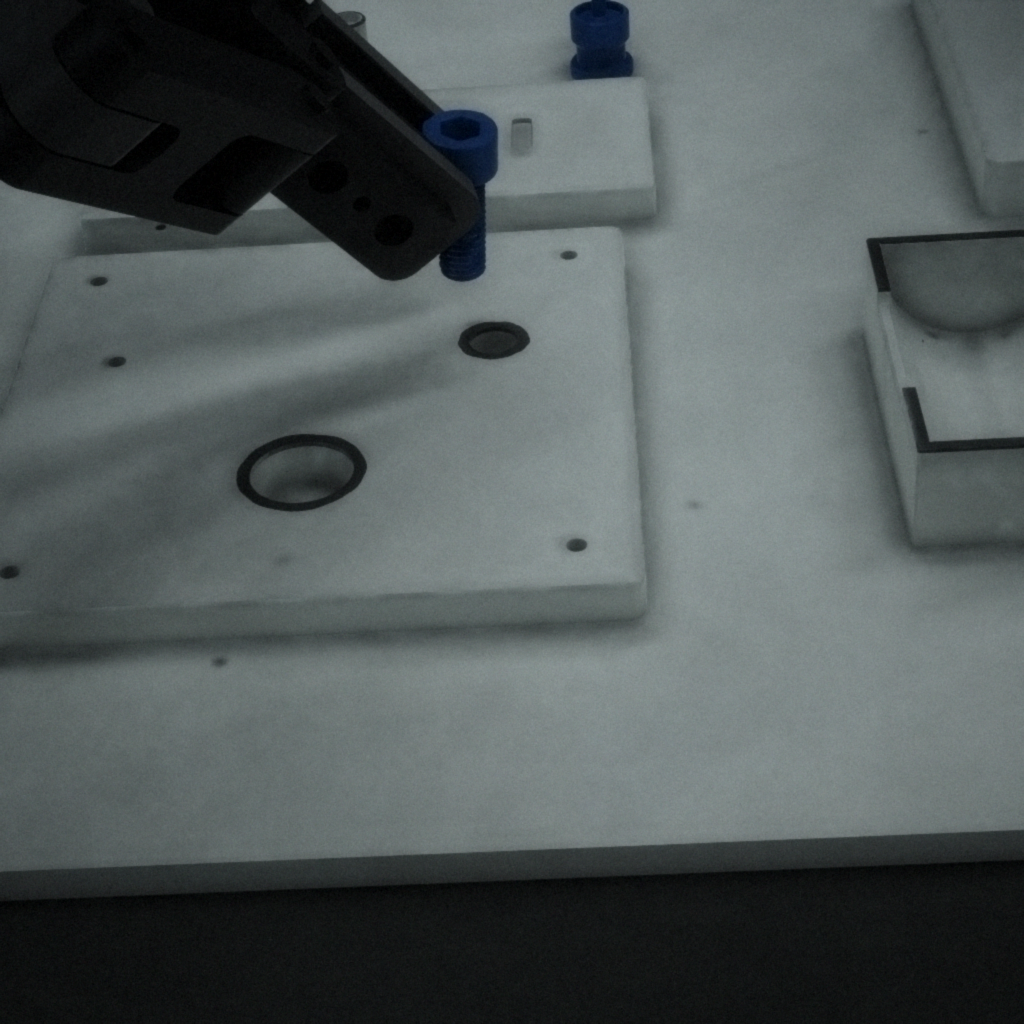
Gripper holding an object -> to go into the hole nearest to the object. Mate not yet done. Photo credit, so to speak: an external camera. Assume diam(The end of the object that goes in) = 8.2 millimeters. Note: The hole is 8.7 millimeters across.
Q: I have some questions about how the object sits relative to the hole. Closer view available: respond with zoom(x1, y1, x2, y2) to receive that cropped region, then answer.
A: zoom(320, 120, 620, 420)
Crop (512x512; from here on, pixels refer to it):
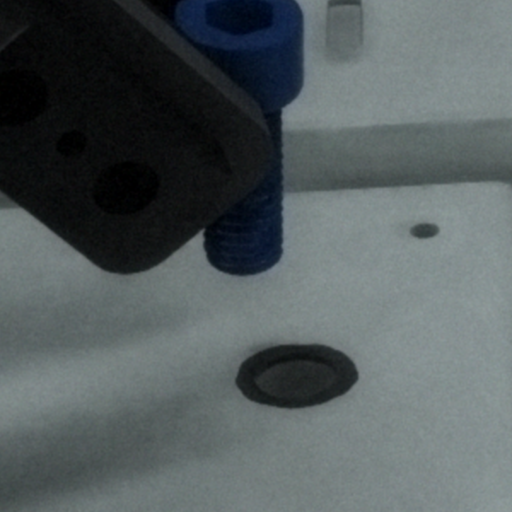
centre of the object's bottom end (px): [243, 252]
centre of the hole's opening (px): [296, 375]
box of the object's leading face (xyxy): [203, 230, 283, 276]
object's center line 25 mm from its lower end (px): [239, 43]
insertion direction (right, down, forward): [0.07, 0.80, 0.60]
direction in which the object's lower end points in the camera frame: [0.00, 0.75, 0.66]
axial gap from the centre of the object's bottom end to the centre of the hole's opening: 15.3 mm
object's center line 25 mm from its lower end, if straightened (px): [222, 33]
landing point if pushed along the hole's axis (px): [254, 378]

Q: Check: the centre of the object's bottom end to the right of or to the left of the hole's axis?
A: left

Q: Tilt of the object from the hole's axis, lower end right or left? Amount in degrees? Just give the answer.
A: left, 4 deg

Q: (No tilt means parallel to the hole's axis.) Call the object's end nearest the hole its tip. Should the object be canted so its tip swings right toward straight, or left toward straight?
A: Right

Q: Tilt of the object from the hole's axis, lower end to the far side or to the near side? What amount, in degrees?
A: far side, 5 deg

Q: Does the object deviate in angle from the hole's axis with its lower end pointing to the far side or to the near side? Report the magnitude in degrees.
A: far side, 5 deg
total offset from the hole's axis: 4.4 mm
